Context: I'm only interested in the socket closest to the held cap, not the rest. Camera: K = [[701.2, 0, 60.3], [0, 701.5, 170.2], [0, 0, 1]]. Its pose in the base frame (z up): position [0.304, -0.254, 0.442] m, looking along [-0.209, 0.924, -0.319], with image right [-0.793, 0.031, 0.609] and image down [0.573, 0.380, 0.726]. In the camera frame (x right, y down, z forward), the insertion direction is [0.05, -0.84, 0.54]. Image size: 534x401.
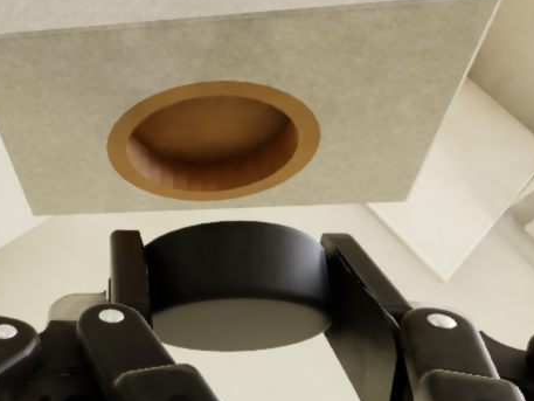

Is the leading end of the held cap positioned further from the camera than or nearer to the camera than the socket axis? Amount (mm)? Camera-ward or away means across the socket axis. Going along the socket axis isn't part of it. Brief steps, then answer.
Leading end at (227, 256), socket at (210, 148)
Gap along the axis ≈ 31.4 mm
Pushed straight in, it lands at (217, 147)
Its miss has a component of 0.7 px nearer to the camera
Scale that way ≈ 2.19 px/mm
Offset = 0.7 / 2.19 = 0.3 mm
Answer: nearer, 0.3 mm
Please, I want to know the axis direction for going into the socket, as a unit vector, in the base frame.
[-0.63, 0.18, -0.75]
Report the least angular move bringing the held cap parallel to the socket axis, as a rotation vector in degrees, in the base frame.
[3, 1, -2]
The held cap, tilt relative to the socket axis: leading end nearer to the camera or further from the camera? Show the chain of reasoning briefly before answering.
If it were straight, the held cap would be seen about 64° from end-on
It's seen about 68° from end-on
Its tail end leans 68 - 64 = 4° further from the camera, so its leading end points nearer to the camera
Answer: nearer
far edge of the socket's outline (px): (214, 191)
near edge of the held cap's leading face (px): (224, 217)
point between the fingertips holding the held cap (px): (224, 274)
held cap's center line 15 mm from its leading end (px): (232, 318)
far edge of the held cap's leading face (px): (229, 288)
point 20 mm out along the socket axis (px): (216, 215)
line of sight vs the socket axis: 55 degrees
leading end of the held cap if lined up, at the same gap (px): (219, 257)
